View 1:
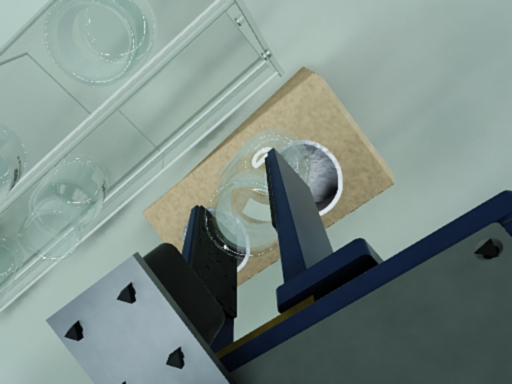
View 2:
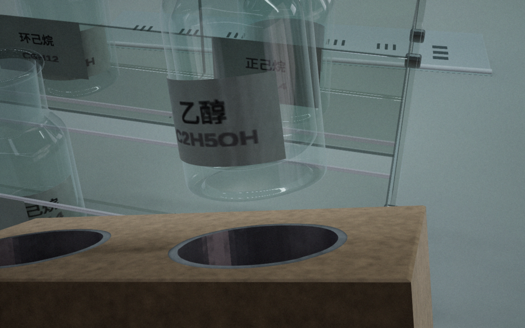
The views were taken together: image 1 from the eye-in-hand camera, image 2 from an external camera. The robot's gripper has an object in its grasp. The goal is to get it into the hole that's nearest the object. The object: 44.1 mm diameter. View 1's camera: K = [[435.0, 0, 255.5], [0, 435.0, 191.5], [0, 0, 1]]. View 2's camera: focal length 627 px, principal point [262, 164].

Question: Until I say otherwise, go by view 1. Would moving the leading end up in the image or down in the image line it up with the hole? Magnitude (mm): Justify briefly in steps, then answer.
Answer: Leading end at [274, 164], hole at [302, 180]
Gap along the axis ≈ 15.3 mm
Pushed straight in, it lands at [280, 161]
Its miss has a component of 17.9 px up in the image
Scale that way ≈ 1.56 px/mm
Offset = 17.9 / 1.56 = 11.5 mm
Answer: 11.5 mm down
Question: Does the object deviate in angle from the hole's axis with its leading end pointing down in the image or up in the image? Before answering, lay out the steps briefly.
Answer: Leading end at [274, 164]
50 mm back along its center line: [261, 190]
If it were straight, that would be at [250, 178]
The difference has a component of 11.7 px down in the image
At about 1.99 px/mm, that's 11.7 / 1.99 = 5.9 mm
Its back end leans asin(5.9 / 50) = 7° that way, so its leading end points up in the image
Answer: Up
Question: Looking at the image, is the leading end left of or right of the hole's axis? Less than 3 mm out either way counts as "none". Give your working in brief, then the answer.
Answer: Leading end at [274, 164], hole at [302, 180]
Gap along the axis ≈ 15.3 mm
Pushed straight in, it lands at [280, 161]
Its miss has a component of 22.7 px left
Scale that way ≈ 1.55 px/mm
Offset = 22.7 / 1.55 = 14.6 mm
Answer: Left
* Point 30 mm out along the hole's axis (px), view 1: [293, 189]
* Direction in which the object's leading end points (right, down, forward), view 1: [0.17, -0.32, 0.93]
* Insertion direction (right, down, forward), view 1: [0.28, -0.20, 0.94]
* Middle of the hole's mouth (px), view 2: [258, 242]
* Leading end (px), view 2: [257, 179]
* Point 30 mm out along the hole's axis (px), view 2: [248, 136]
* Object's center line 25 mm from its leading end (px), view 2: [247, 99]
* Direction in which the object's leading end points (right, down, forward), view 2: [0.12, 0.96, 0.26]
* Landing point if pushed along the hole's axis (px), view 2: [262, 228]
